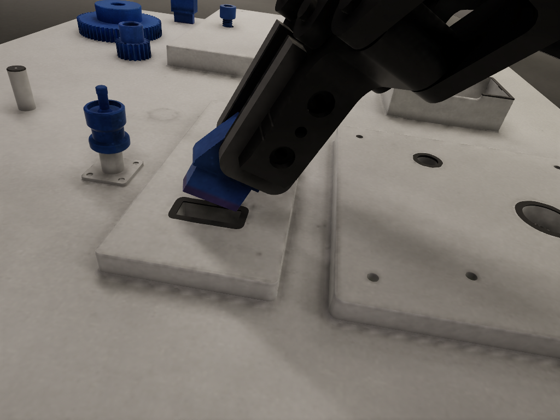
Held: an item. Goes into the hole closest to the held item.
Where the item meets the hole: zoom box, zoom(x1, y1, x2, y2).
zoom(150, 150, 270, 270)
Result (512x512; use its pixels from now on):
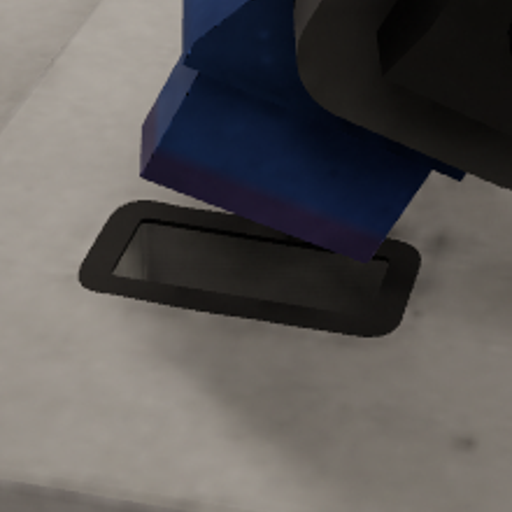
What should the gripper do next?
Tilt the item's back end 27.2 degrees left, pivoting on its lower end. Twist it 18.3 degrees clockwise, as seen from its back end. Then slide it straight in.
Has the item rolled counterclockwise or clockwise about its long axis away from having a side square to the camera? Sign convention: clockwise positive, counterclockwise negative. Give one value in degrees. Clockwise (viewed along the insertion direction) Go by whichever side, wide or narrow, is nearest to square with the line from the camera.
-20.0
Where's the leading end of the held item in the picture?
(254, 197)
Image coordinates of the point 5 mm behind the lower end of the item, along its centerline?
(287, 145)
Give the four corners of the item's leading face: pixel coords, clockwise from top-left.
(139, 126), (358, 213), (367, 265), (138, 178)
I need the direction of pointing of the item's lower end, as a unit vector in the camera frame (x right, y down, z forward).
[-0.54, 0.72, 0.44]
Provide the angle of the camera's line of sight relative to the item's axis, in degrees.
59.9 degrees
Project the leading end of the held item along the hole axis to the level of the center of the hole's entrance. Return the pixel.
(255, 263)
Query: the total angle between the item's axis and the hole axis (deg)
27.3 degrees
